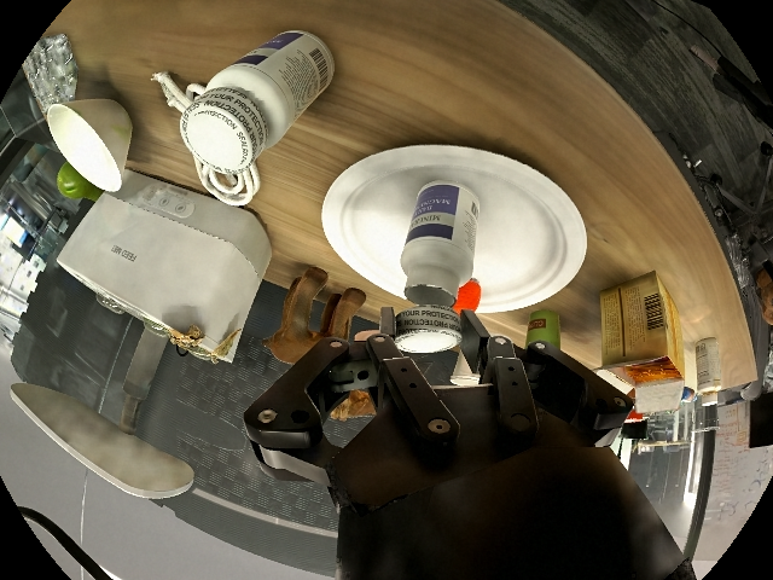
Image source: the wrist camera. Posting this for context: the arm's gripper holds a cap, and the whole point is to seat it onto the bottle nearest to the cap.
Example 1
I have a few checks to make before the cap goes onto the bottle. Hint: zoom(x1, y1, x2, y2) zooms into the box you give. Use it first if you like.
zoom(360, 230, 490, 360)
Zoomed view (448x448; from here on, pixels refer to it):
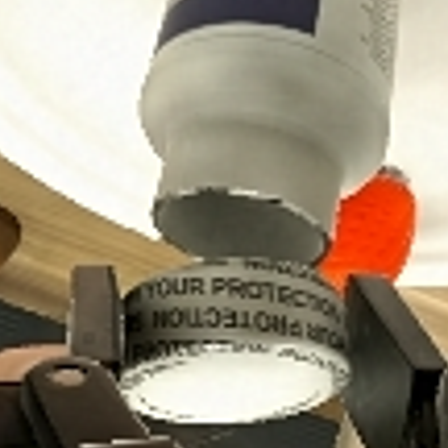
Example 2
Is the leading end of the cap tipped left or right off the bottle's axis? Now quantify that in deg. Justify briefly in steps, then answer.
Leading end at (227, 305)
10 mm back along its center line: (231, 360)
If it were straight, that would be at (215, 359)
The difference has a component of 15.4 px right
At about 5.97 px/mm, that's 15.4 / 5.97 = 2.6 mm
Its tail end leans asin(2.6 / 10) = 15° that way, so its leading end points left
Answer: Left, 15°
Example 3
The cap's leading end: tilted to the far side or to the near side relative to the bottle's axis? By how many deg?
Far side, 3°
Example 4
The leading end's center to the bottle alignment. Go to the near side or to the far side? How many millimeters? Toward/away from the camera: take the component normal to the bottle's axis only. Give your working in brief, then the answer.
Leading end at (227, 305), bottle at (240, 234)
Gap along the axis ≈ 11.8 mm
Pushed straight on, it lands at (240, 244)
Its miss has a component of 9.6 px to the far side
Scale that way ≈ 2.47 px/mm
Offset = 9.6 / 2.47 = 3.9 mm
Answer: Near side, 3.9 mm
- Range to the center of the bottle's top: 17.5 cm
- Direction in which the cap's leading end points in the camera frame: [0.00, -0.87, 0.50]
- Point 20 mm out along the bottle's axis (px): (217, 341)
